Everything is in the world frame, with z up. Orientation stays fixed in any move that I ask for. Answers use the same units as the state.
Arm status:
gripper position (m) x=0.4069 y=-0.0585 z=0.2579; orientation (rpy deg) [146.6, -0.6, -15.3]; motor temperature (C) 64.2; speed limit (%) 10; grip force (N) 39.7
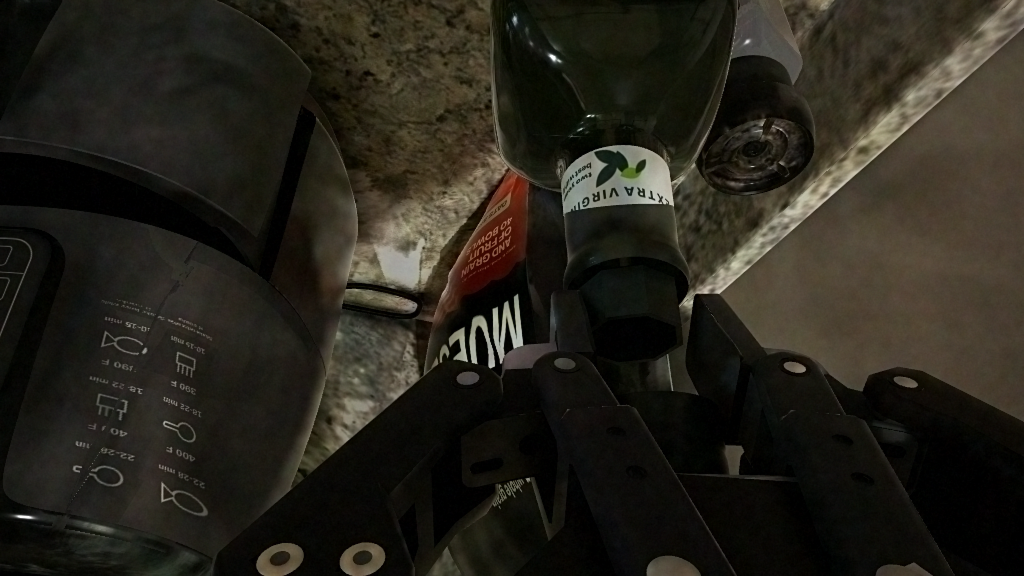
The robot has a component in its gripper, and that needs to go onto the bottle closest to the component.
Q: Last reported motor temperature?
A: 64.2 C

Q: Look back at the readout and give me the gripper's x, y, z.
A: x=0.4069 y=-0.0585 z=0.2579

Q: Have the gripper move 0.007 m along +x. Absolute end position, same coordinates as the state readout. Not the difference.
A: x=0.4139 y=-0.0585 z=0.2579
